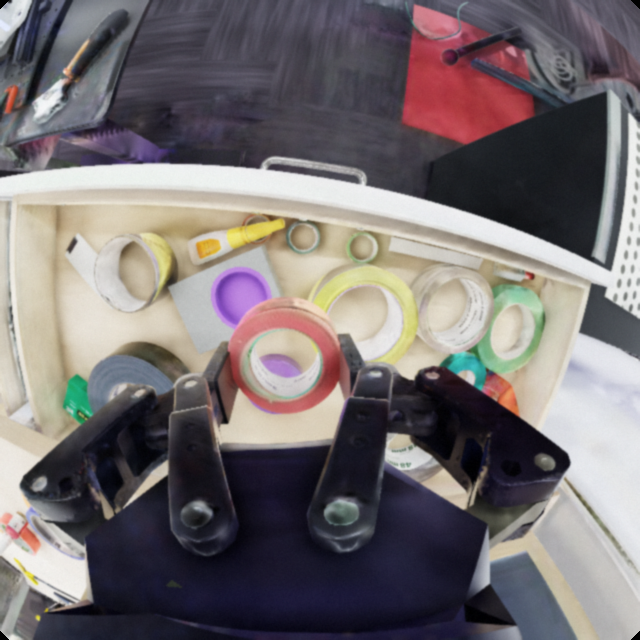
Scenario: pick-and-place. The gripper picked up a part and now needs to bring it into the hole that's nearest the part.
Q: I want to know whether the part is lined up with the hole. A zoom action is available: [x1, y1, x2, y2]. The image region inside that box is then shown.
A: [110, 230, 390, 510]
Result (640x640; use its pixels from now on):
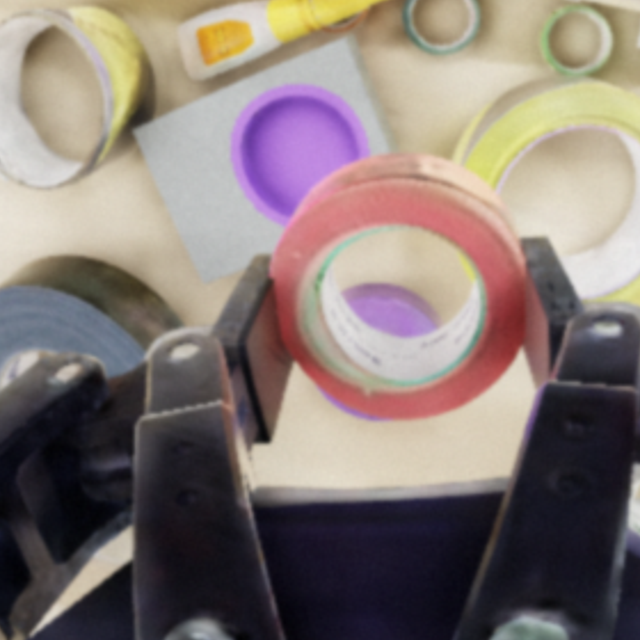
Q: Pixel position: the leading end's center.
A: [404, 271]
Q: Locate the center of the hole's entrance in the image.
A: [298, 158]
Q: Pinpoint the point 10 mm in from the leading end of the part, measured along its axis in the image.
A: [402, 293]
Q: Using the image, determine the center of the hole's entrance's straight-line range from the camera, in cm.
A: 31.7 cm
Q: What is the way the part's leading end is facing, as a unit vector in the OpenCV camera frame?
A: [-0.08, -0.34, 0.94]
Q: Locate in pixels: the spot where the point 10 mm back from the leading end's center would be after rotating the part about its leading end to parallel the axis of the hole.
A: [401, 290]
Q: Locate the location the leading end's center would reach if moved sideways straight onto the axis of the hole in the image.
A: [165, 315]
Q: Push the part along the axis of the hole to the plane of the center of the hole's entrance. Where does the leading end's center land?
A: [420, 132]
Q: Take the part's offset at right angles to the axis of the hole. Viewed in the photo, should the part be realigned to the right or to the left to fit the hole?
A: Left
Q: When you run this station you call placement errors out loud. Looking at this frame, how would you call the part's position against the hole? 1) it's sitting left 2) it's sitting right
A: 2
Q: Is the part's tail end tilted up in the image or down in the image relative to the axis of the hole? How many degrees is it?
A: 4° down
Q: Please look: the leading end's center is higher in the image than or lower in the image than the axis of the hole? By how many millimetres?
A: 10 mm higher
